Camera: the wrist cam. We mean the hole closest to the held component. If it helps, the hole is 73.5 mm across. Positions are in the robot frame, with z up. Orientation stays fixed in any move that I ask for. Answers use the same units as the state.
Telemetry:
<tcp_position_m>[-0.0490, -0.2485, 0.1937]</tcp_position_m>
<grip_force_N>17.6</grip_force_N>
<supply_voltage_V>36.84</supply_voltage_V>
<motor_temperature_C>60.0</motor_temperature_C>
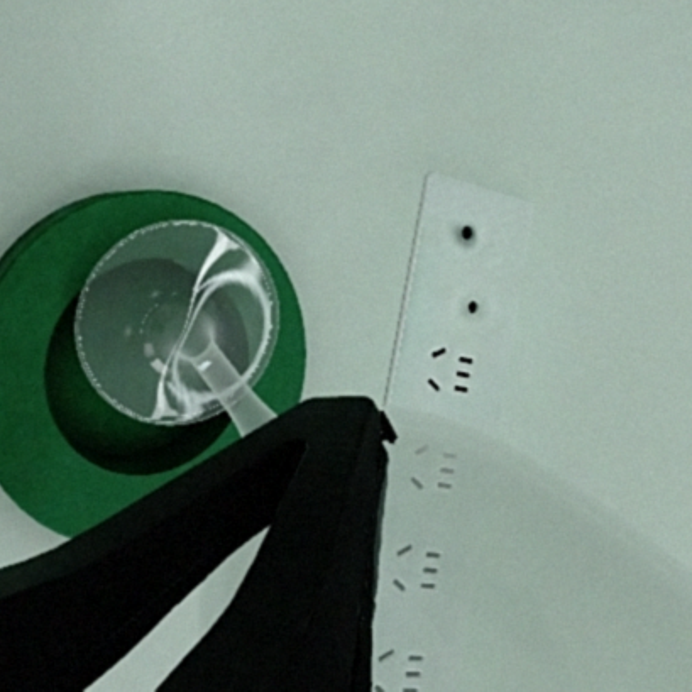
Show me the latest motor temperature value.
60.0 C
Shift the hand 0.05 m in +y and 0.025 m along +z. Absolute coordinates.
[-0.0490, -0.1985, 0.2187]
